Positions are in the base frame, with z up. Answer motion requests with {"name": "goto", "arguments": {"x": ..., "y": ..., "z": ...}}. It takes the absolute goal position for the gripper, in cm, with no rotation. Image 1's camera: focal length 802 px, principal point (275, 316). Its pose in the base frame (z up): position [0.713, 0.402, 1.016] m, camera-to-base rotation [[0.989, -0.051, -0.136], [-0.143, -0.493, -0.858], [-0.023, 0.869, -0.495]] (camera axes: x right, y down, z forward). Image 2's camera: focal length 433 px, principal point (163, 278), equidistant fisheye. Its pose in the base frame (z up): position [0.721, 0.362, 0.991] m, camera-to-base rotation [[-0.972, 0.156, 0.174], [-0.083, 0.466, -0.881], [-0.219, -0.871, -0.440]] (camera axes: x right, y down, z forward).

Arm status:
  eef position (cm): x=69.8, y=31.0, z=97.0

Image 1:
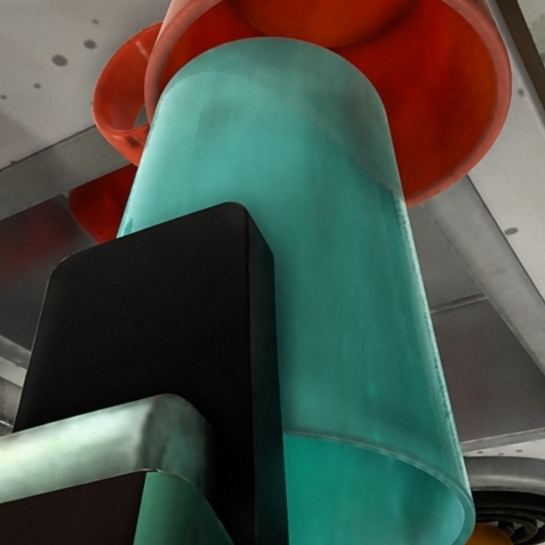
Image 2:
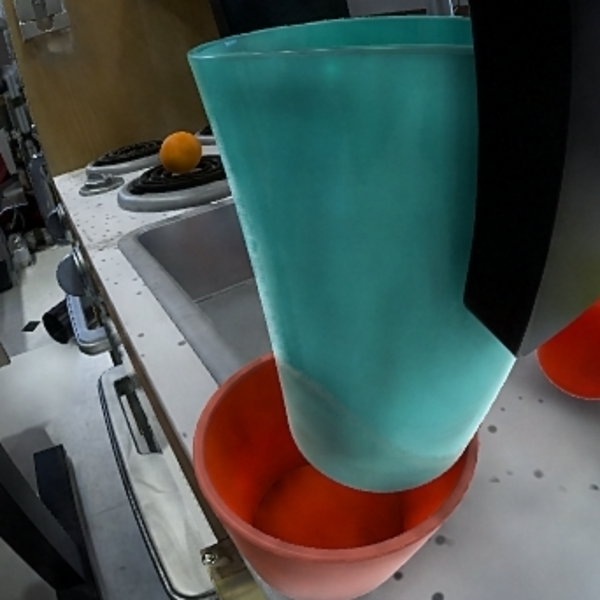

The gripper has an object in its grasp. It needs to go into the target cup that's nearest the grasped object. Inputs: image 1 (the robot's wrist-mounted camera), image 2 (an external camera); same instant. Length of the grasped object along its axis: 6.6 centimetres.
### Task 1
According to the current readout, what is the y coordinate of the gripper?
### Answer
31.0 cm
